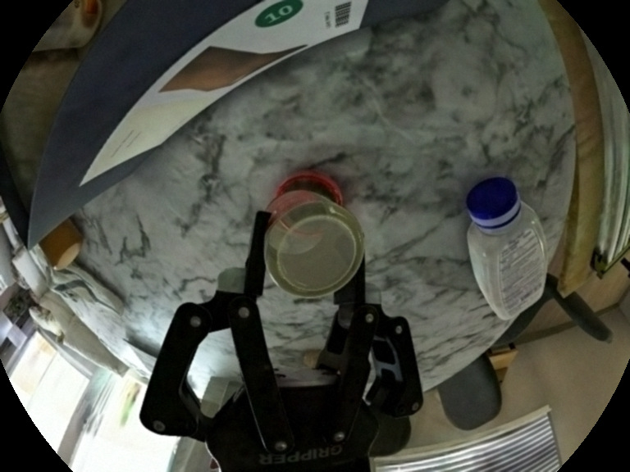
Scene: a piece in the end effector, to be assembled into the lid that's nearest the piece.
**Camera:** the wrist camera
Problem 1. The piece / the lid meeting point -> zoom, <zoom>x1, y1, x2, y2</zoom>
<zoom>210, 140, 390, 320</zoom>
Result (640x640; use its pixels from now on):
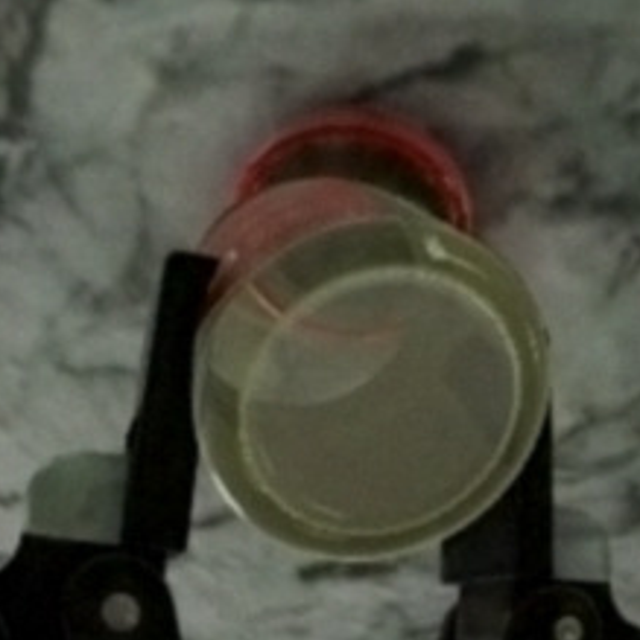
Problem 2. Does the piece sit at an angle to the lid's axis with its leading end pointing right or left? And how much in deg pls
16° left
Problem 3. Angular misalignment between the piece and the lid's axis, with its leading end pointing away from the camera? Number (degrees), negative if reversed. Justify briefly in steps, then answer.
Leading end at [304, 295]
30 mm back along its center line: [347, 358]
If it were straight, that would be at [269, 401]
The difference has a component of 52.2 px towards the camera
At about 5.86 px/mm, that's 52.2 / 5.86 = 8.9 mm
Its tail end leans asin(8.9 / 30) = 17° that way, so its leading end points away from the camera
Final answer: 17
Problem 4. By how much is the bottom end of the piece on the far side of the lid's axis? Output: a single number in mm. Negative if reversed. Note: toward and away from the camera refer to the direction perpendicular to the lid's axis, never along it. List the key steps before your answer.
Leading end at [304, 295], lid at [347, 241]
Gap along the axis ≈ 14.0 mm
Pushed straight in, it lands at [317, 259]
Its miss has a component of 25.8 px away from the camera
Scale that way ≈ 4.87 px/mm
Offset = 25.8 / 4.87 = 5.3 mm
Final answer: 5.3
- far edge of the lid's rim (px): [318, 331]
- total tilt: 24°
